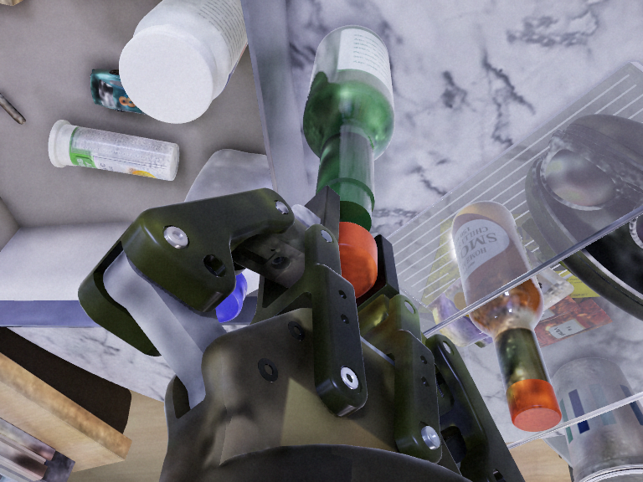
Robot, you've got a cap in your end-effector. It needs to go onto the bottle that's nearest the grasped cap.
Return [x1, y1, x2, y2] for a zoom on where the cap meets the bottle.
[260, 160, 410, 310]
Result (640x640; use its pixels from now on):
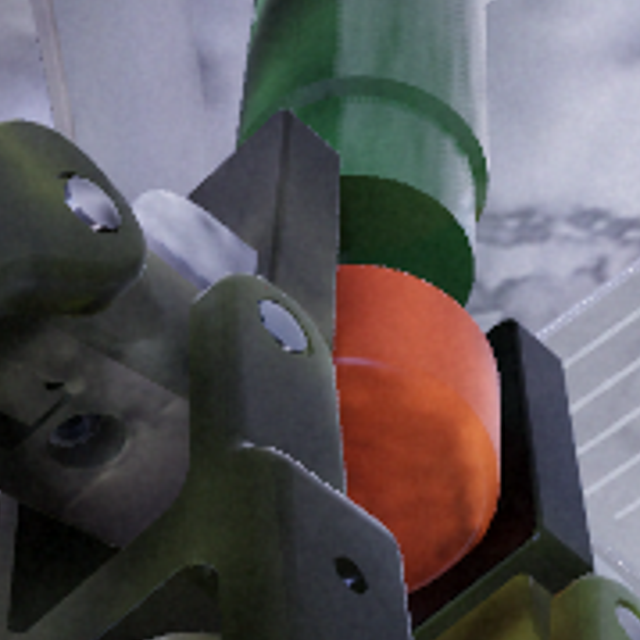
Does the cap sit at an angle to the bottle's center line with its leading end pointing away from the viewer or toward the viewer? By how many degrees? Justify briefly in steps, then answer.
If it were straight, the cap would be seen about 42° from end-on
It's seen about 34° from end-on
Its rear end leans 42 - 34 = 8° toward the viewer, so its leading end points away from the viewer
Final answer: 8° away
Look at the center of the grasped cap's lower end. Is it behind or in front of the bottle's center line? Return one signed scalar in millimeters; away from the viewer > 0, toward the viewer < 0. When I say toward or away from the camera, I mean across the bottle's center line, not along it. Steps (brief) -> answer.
Leading end at (353, 386), bottle at (355, 271)
Gap along the axis ≈ 16.3 mm
Pushed straight on, it lands at (358, 272)
Its miss has a component of 0.9 px away from the viewer
Scale that way ≈ 8.2 px/mm
Offset = 0.9 / 8.2 = 0.1 mm
Final answer: 0.1
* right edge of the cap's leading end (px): (499, 395)
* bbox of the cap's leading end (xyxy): [210, 262, 499, 502]
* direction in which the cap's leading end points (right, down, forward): [0.09, -0.54, 0.84]
